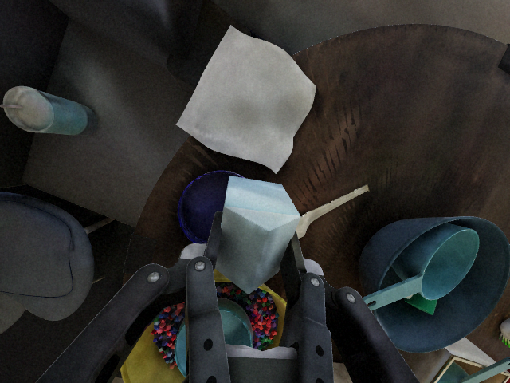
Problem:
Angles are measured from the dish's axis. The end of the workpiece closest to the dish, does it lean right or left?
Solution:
It leans right.

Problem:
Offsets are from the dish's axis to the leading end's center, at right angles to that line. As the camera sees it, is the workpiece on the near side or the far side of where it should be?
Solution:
the near side

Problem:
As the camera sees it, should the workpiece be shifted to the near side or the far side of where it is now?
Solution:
the far side

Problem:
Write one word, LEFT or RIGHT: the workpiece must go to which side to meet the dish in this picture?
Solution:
LEFT

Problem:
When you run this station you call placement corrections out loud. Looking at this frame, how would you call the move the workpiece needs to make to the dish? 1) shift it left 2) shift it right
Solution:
1

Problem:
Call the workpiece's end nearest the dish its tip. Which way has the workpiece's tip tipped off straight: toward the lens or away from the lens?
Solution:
Toward the lens, by 13°.
